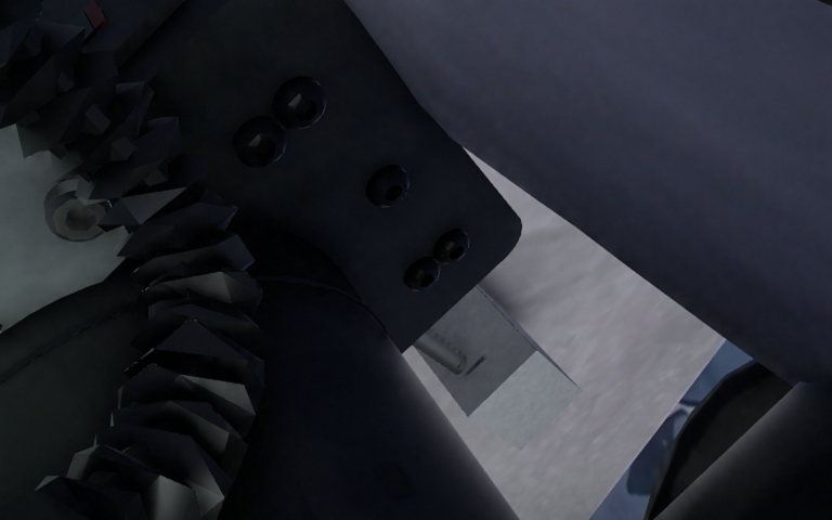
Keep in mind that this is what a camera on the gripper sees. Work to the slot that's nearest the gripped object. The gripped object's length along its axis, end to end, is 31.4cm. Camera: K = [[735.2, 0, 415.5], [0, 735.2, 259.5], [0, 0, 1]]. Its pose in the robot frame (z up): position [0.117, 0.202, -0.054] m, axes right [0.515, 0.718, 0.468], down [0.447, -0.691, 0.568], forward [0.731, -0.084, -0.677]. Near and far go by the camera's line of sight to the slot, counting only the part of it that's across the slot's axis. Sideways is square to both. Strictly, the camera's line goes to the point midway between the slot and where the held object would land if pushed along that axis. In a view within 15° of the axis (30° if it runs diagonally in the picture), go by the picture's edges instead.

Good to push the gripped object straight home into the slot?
No. Tilt the gripped object's rear end 6 deg further from the camera, pivoting on its leading end. Shift the gripped object 4 mm toward the top of the picture and 3 mm nearer to the camera. Then slide it straight in.

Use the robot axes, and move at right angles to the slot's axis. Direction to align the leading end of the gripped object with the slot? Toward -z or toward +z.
+z

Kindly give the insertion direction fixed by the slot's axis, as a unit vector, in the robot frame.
[1.00, 0.00, 0.00]

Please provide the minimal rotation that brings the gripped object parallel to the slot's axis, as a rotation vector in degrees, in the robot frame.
[0, -6, 1]

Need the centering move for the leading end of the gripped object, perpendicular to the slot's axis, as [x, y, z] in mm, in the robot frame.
[0.0, 4.0, 1.8]

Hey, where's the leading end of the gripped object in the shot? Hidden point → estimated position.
[464, 367]

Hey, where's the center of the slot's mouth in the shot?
[474, 365]

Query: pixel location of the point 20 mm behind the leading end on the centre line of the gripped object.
[446, 354]

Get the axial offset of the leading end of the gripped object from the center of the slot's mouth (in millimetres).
3

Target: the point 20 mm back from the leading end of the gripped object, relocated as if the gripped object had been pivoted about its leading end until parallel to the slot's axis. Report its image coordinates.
[443, 352]

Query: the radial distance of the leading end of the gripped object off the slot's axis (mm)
4
